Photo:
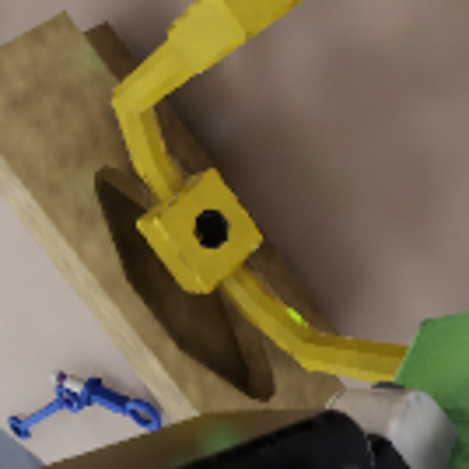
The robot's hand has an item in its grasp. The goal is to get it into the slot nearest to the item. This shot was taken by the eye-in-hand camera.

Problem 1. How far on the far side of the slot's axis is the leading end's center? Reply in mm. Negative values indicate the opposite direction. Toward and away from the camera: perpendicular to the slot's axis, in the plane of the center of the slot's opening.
3
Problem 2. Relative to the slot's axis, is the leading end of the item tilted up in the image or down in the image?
up
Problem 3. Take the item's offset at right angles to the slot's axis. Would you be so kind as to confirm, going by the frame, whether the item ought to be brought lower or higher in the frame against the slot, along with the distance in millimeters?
Lower, 15 mm
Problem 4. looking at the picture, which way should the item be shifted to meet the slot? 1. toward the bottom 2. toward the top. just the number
1
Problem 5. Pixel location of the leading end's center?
(189,232)
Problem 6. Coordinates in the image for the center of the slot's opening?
(186,284)
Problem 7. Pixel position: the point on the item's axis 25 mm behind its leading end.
(226,226)
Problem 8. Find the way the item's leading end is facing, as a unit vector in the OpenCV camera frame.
[-0.45, 0.24, 0.86]
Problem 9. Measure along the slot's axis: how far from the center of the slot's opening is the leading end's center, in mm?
Can't tell exactly from this far: about 0 to 11 mm. A closer look would help.
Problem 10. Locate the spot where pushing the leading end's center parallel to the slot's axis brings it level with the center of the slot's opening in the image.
(188,232)
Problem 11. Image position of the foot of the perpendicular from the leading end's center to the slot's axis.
(187,284)
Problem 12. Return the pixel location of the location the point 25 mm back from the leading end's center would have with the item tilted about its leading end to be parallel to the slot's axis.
(224,223)
